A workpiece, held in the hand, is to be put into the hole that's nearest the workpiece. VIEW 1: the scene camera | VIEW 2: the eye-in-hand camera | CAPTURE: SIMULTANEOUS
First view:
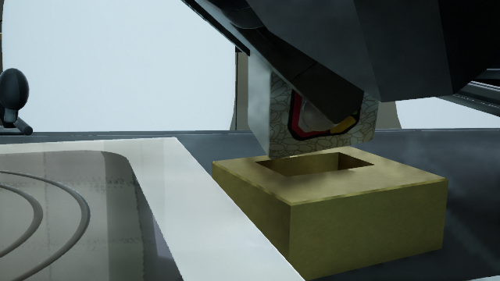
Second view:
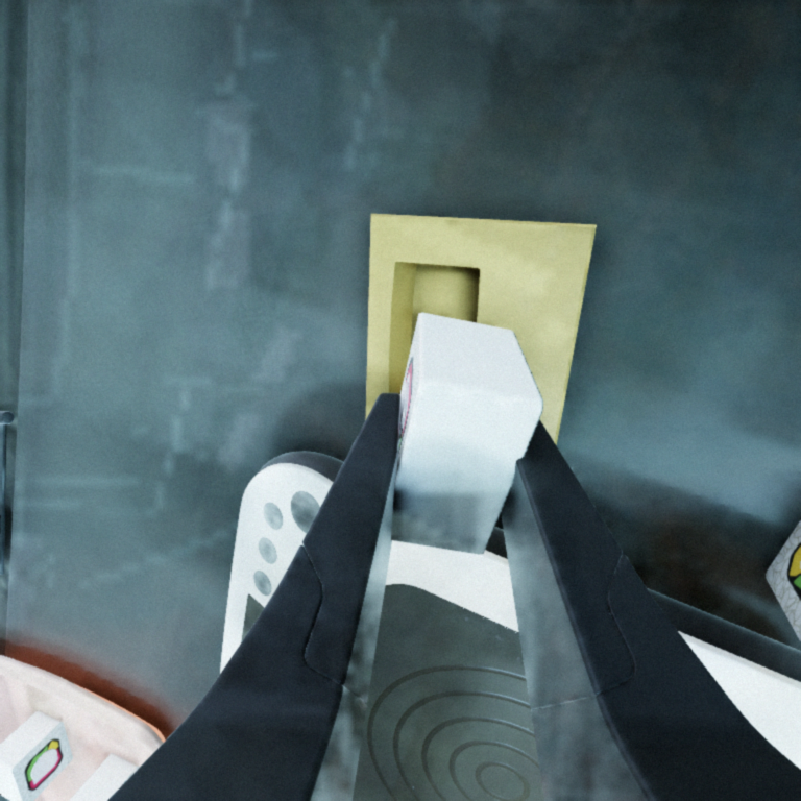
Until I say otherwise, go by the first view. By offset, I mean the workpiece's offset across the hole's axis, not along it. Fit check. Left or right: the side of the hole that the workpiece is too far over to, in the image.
Left

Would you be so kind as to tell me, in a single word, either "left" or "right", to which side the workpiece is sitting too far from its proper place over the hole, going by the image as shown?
left

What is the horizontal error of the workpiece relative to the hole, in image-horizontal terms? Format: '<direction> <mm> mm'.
left 2.2 mm

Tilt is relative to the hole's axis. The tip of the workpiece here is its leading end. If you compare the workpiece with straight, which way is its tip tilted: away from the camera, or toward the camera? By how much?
Away from the camera, 20 degrees

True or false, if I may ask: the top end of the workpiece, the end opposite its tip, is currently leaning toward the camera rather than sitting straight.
True

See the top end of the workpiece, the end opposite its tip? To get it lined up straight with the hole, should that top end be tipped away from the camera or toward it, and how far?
Away from the camera, 20 degrees.

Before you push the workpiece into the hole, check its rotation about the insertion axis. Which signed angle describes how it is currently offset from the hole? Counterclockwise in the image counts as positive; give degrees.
-10°

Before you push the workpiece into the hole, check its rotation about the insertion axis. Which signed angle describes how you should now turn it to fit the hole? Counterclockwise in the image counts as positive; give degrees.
+10°

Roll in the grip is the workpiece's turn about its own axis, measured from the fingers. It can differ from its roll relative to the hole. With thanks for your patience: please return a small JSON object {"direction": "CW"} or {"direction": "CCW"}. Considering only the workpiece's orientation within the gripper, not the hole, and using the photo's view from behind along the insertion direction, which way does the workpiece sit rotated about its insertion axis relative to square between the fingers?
{"direction": "CW"}

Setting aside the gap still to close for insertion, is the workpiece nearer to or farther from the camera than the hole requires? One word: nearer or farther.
nearer

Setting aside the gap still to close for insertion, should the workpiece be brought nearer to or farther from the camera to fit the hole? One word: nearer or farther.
farther

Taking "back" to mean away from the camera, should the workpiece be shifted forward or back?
back
